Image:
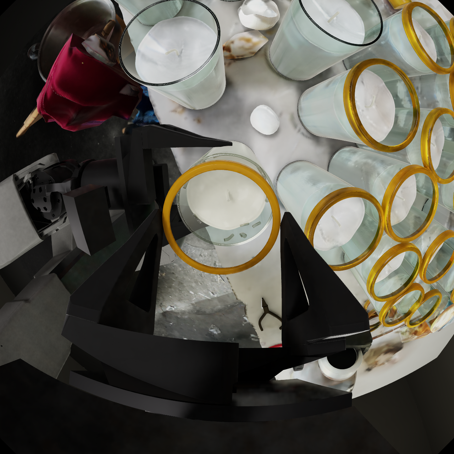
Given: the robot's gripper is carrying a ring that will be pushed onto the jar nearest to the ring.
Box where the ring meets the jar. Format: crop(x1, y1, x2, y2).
crop(150, 100, 340, 290)
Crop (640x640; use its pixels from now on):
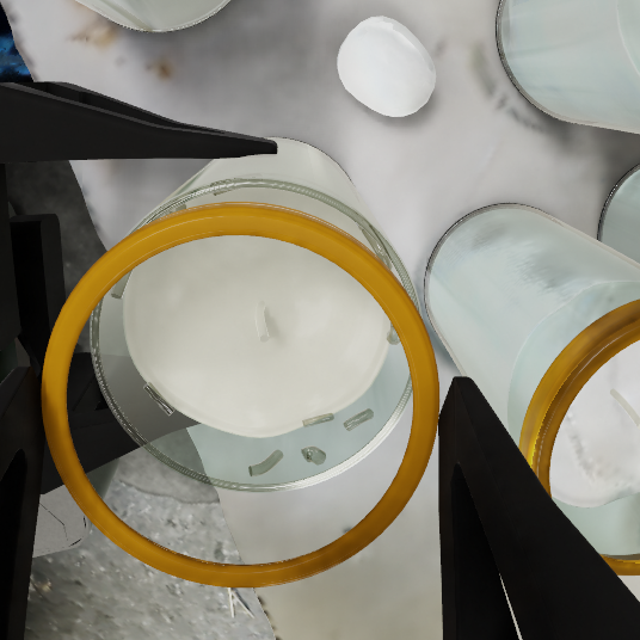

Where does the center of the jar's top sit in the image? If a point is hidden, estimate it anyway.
(254, 348)

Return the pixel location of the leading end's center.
(239, 400)

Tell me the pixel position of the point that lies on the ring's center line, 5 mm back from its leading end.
(238, 408)

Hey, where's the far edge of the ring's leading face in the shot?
(213, 568)

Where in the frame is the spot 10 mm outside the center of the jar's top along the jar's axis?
(252, 366)

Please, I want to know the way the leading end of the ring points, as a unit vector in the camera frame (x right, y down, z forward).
[0.02, -0.33, 0.94]

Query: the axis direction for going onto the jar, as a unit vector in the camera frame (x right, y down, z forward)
[0.05, -0.44, 0.90]

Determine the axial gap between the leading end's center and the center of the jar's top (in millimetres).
12.1 mm

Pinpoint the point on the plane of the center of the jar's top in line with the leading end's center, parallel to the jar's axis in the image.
(243, 376)

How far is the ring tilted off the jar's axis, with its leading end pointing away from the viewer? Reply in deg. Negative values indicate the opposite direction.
+7

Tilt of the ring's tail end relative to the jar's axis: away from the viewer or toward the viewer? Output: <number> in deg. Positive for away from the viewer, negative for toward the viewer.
-7

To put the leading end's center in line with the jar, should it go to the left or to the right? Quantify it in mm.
Right, 1.3 mm

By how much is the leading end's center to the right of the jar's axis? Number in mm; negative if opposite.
-1.3

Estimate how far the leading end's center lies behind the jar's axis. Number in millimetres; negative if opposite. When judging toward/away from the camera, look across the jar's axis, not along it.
+6.6

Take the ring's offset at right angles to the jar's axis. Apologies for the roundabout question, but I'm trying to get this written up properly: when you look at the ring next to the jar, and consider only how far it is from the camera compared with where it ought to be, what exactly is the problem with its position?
It's too far from the camera

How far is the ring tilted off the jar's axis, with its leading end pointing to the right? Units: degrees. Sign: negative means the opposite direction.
0
